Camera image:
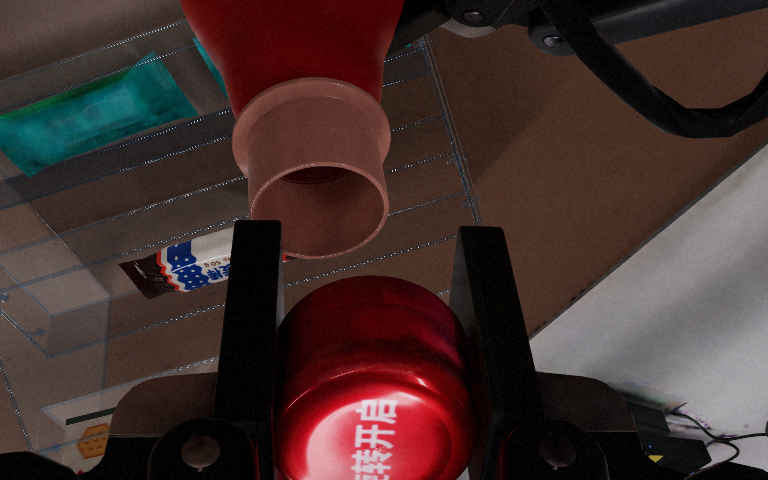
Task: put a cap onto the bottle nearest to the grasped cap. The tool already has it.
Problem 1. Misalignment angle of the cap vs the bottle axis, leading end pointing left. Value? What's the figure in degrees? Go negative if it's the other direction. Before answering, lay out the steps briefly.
Leading end at (370, 351)
10 mm back along its center line: (371, 399)
If it were straight, that would be at (379, 410)
The difference has a component of 6.5 px left
At about 7.29 px/mm, that's 6.5 / 7.29 = 0.9 mm
Its rear end leans asin(0.9 / 10) = 5° that way, so its leading end points right
Answer: -5
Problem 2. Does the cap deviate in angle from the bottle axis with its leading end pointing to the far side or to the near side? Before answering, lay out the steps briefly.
If it were straight, the cap would be seen about 56° from end-on
It's seen about 41° from end-on
Its rear end leans 56 - 41 = 15° to the near side, so its leading end points to the far side
Answer: far side
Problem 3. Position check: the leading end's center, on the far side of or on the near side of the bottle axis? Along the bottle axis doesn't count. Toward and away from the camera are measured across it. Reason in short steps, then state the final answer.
Leading end at (370, 351), bottle at (320, 214)
Gap along the axis ≈ 29.7 mm
Pushed straight on, it lands at (347, 205)
Its miss has a component of 5.4 px to the near side
Scale that way ≈ 4.1 px/mm
Offset = 5.4 / 4.1 = 1.3 mm
Answer: near side
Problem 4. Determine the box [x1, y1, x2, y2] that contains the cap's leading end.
[273, 273, 466, 420]
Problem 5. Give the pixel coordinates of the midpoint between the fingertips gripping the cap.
(368, 274)
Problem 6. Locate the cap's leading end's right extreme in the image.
(466, 342)
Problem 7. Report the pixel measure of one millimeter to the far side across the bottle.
4.1
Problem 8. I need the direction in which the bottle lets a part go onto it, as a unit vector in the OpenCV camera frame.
[-0.14, -0.74, 0.65]
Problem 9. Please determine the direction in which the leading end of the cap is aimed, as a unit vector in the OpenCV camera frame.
[-0.03, -0.55, 0.83]
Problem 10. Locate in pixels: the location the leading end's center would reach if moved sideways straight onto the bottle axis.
(339, 361)
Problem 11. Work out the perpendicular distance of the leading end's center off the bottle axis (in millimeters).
4.8
